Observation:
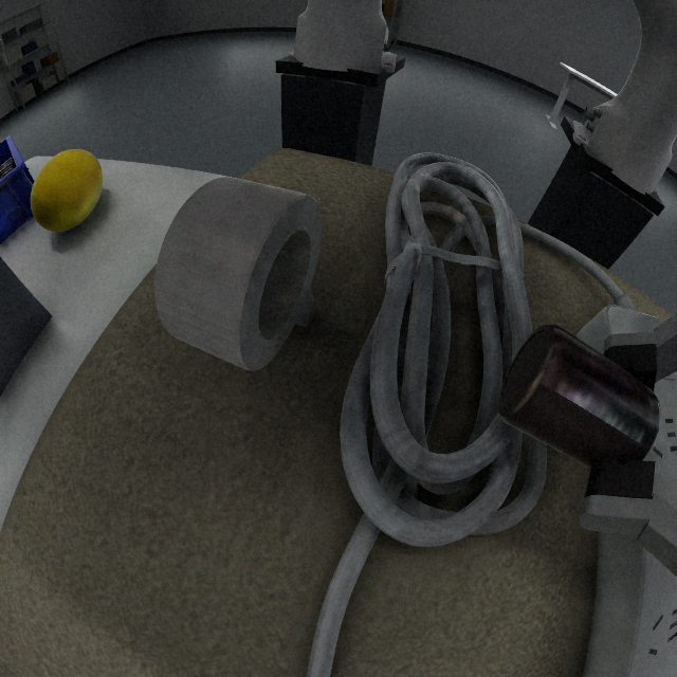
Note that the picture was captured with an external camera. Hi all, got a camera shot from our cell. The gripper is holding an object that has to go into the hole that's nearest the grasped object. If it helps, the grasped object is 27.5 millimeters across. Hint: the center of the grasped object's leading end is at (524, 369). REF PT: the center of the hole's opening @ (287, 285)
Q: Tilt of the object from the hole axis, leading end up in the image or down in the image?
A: Up

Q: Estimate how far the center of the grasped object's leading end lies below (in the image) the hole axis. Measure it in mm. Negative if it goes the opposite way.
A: -1.2

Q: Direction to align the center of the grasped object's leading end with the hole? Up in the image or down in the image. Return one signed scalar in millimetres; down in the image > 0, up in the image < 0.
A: 1.2

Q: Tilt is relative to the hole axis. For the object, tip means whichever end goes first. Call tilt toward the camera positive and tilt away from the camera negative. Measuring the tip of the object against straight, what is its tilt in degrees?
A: -5°

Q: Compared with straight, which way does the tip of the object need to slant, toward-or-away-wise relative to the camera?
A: Toward the camera

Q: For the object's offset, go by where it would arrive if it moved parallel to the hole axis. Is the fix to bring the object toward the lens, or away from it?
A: Away from the lens, 5.5 mm.

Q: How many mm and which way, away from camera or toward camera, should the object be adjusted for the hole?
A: 5.5 mm away from the camera.

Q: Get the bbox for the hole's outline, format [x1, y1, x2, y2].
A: [258, 229, 310, 340]

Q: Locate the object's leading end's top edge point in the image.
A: (546, 321)

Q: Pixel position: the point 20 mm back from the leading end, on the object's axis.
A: (581, 403)

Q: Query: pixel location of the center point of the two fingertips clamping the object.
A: (594, 427)

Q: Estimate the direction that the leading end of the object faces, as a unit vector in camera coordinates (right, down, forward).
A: [-0.87, -0.46, 0.19]

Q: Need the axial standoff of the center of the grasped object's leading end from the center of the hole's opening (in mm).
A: 64.4 mm

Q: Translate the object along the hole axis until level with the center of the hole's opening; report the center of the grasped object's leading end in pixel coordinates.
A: (282, 279)

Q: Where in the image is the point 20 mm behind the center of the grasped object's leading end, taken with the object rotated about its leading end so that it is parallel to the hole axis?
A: (581, 393)
